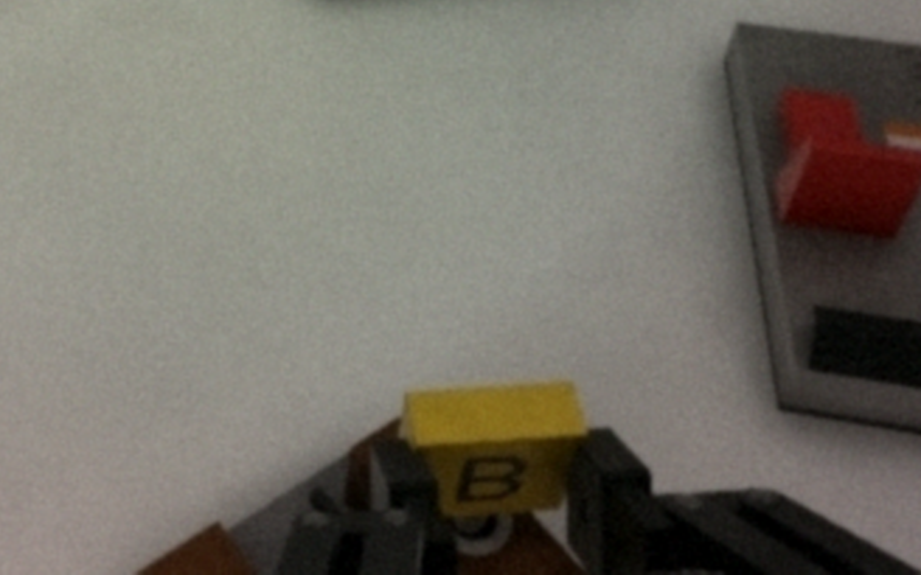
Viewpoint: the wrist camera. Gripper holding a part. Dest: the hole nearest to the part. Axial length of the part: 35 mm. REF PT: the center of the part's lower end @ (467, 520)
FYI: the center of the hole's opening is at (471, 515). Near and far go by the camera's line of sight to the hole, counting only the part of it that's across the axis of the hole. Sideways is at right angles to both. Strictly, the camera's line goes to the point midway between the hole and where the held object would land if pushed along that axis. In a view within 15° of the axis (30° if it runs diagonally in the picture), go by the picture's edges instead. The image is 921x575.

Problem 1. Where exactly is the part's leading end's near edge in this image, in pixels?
(464, 534)

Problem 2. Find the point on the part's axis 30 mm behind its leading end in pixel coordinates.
(491, 429)

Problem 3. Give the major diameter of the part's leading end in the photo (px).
32 px

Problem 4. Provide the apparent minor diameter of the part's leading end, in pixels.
28 px

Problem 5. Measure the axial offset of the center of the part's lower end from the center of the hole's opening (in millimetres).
1 mm

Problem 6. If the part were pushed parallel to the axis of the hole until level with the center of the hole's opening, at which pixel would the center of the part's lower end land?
(466, 524)

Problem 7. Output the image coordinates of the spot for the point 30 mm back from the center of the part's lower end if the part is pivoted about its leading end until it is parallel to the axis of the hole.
(492, 416)

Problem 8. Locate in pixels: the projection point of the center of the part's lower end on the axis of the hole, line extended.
(472, 511)

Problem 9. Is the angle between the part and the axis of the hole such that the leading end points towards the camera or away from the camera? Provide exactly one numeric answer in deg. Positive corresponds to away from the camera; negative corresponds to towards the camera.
4

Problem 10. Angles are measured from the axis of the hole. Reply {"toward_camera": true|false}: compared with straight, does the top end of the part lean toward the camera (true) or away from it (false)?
{"toward_camera": true}

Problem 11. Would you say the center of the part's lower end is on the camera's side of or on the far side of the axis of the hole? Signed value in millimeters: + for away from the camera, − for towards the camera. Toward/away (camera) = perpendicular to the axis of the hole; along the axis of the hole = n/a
-2

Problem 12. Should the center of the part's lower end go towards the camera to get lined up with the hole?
No

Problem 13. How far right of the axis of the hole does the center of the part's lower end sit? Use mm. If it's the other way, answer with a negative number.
0
